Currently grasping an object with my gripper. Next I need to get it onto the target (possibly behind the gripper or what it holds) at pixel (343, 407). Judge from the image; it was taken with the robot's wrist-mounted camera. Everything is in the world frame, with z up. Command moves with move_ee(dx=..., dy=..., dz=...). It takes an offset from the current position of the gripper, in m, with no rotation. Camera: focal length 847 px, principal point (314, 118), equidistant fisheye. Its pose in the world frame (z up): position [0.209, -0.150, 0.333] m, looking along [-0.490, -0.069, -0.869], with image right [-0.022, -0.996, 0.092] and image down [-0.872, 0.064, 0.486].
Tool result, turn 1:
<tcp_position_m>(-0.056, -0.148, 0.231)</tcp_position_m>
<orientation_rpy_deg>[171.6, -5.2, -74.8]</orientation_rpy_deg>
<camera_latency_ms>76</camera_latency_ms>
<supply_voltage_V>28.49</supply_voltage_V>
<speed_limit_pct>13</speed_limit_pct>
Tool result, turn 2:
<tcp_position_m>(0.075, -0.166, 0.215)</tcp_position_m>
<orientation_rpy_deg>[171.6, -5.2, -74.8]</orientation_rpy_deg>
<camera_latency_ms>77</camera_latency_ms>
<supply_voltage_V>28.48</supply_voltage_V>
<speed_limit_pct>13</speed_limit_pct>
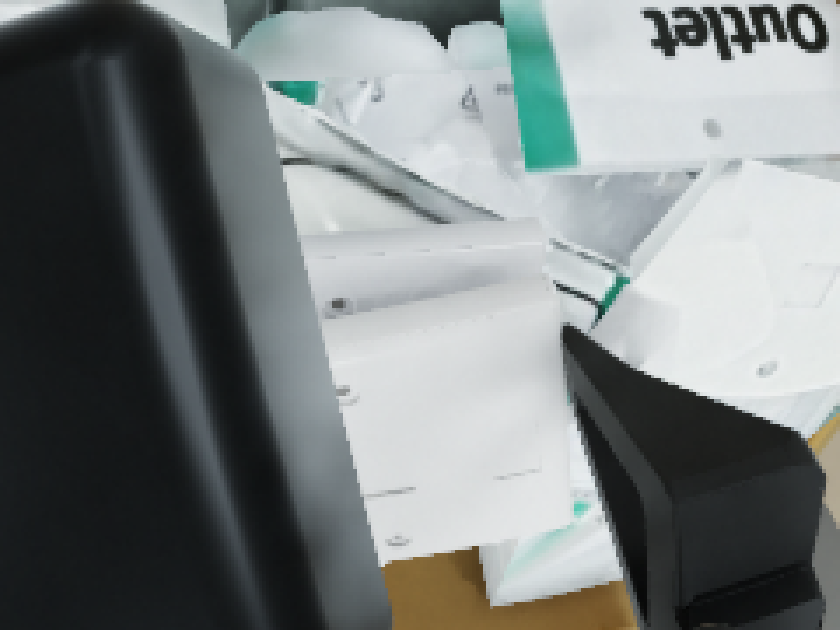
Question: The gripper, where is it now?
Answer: (0.075, -0.166, 0.215)
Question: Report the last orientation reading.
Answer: [171.6, -5.2, -74.8]
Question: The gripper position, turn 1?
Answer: (-0.056, -0.148, 0.231)
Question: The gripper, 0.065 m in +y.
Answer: move_ee(dx=0.000, dy=0.065, dz=0.000)
